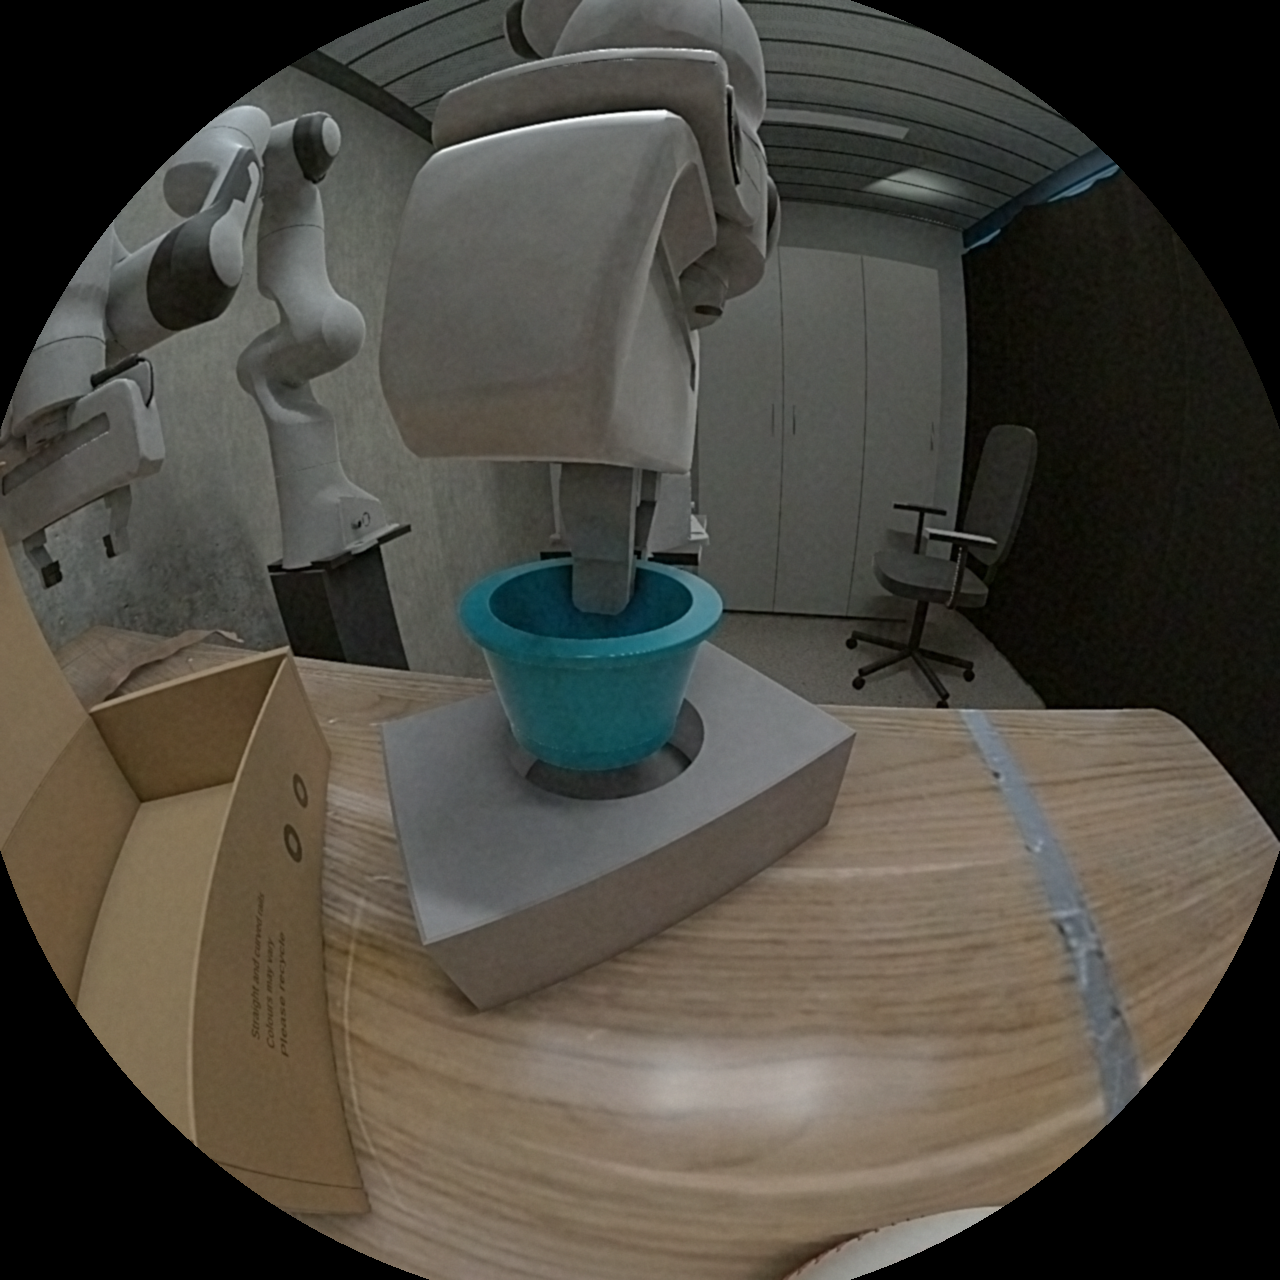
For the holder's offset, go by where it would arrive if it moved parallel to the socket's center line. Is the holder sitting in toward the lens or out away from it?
out
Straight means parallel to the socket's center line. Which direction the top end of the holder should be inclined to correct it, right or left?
It should be inclined to the left.
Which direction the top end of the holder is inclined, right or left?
It is inclined to the right.
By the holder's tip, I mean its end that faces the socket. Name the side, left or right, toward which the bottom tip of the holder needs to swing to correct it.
right
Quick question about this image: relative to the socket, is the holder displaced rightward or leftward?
It's displaced leftward.
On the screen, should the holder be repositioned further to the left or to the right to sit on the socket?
It should be repositioned further to the right.
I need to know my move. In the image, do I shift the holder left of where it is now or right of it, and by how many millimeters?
Right of it, 3 mm
